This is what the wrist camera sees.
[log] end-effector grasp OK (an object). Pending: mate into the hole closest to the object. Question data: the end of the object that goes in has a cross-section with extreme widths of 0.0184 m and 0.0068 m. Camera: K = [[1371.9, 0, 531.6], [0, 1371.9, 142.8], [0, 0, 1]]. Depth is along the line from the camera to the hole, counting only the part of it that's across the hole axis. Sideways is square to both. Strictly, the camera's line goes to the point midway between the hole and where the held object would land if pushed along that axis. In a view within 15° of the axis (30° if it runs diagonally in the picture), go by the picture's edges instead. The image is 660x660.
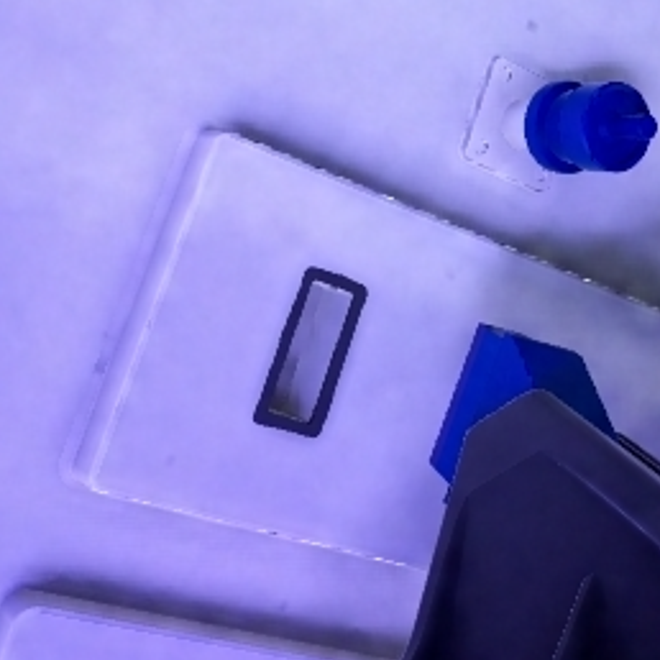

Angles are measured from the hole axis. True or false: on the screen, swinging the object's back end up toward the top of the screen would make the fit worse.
False
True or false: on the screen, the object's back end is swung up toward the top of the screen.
False
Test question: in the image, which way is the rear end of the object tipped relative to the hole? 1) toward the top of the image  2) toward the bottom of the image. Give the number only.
2
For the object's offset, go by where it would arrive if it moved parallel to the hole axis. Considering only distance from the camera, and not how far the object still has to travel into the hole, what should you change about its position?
Move it closer to the camera
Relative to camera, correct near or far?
Near
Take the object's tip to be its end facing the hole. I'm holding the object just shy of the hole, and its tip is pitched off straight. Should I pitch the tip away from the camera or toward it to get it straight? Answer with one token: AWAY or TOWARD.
TOWARD
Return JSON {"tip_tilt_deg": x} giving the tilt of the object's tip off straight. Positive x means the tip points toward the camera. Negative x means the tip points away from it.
{"tip_tilt_deg": -5.2}
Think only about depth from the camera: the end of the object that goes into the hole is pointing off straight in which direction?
Away from the camera
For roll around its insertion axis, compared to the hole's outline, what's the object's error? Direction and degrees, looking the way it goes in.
Counterclockwise 4.7°
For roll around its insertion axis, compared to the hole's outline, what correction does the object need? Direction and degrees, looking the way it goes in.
Clockwise 4.7°
